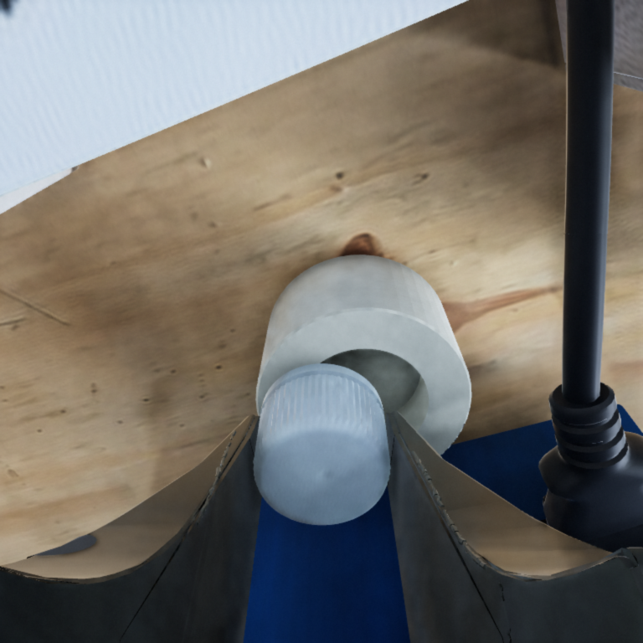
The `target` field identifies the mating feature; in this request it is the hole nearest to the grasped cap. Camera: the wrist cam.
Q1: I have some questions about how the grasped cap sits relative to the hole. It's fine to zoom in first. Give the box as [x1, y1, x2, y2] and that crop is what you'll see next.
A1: [160, 190, 490, 520]
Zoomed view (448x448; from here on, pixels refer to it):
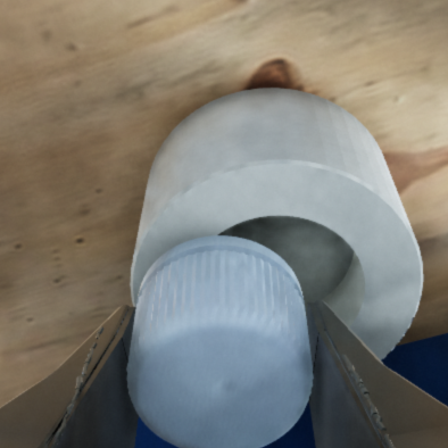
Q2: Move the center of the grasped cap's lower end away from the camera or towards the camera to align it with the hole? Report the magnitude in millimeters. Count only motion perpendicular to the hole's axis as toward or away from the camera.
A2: Towards, 2.5 mm
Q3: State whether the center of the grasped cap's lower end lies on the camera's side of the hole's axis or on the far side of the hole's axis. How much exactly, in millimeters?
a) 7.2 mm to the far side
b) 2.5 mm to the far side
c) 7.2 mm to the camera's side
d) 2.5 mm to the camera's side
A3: b
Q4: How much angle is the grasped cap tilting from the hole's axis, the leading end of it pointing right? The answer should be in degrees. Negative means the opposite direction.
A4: -0.2
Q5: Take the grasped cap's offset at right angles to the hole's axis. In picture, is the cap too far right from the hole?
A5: No
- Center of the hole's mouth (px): (276, 291)
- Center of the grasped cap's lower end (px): (220, 306)
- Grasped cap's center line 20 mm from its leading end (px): (219, 377)
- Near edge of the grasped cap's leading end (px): (216, 235)
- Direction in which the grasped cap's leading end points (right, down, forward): [0.01, -0.45, 0.89]
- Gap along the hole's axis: 0.7 mm
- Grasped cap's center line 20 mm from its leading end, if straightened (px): (219, 378)
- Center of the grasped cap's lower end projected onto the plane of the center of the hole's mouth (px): (220, 304)
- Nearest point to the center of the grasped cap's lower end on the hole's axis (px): (276, 293)
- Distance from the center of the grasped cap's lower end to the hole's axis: 11.1 mm
